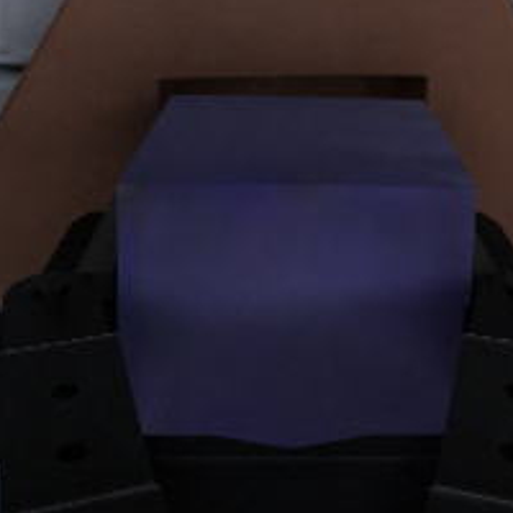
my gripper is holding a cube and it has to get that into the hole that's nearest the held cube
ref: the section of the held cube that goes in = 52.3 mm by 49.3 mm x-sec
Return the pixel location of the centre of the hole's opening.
[292, 215]

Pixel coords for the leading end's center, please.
[294, 221]

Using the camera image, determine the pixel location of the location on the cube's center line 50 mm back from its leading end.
[302, 360]

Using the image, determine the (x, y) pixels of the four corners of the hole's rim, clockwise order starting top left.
[155, 76], [429, 74], [418, 342], [157, 352]

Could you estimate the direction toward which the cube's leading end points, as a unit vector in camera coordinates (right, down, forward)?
[0.00, -0.19, 0.98]

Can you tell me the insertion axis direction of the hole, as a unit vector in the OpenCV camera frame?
[-0.11, -0.15, 0.98]

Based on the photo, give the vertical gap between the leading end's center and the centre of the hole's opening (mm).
4.2 mm

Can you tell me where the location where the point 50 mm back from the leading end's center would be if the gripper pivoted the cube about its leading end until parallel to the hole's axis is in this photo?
[340, 344]

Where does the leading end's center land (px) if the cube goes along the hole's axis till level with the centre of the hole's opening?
[291, 214]

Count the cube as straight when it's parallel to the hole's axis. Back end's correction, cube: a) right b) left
a

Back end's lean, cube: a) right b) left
b
